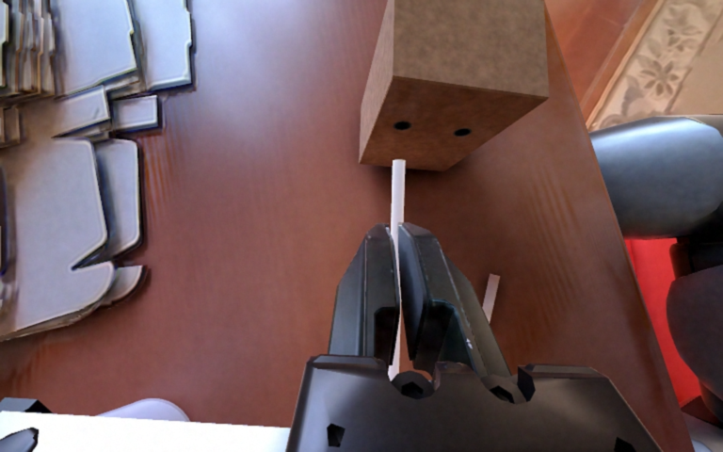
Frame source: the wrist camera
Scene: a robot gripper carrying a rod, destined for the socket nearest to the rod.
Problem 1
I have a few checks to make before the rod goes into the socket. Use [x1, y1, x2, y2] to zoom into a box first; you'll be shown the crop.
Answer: [330, 120, 460, 250]
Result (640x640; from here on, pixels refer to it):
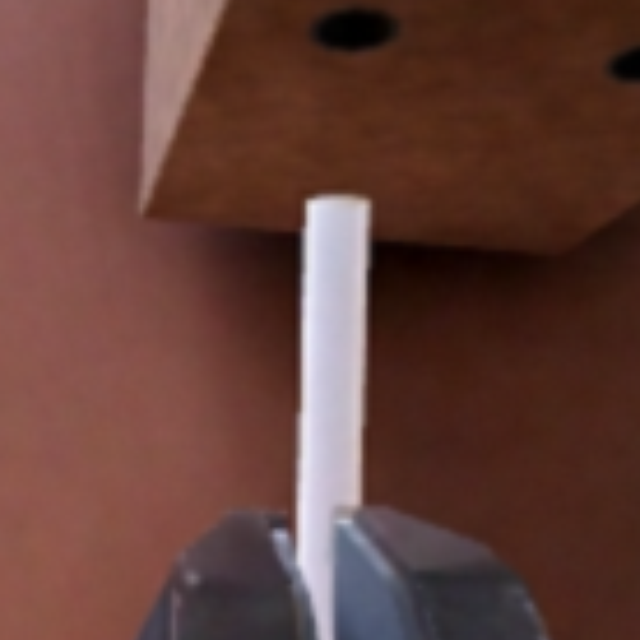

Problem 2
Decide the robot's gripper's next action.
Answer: Swing the rod's tail end 12° toward the viewer, pivoting on its leading end. Shift the rod 1.1 mm to the right and 4.7 mm toward the viewer. Then guide it straight in.

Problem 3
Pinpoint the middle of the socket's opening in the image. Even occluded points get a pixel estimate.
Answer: (354, 30)

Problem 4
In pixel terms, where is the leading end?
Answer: (337, 202)

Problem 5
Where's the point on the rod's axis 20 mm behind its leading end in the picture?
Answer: (331, 441)

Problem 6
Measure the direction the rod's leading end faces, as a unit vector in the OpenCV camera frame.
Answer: [0.01, -1.00, -0.09]

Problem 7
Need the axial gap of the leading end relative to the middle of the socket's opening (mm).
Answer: 12.5 mm

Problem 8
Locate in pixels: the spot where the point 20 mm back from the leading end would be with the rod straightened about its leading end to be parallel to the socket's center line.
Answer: (333, 437)
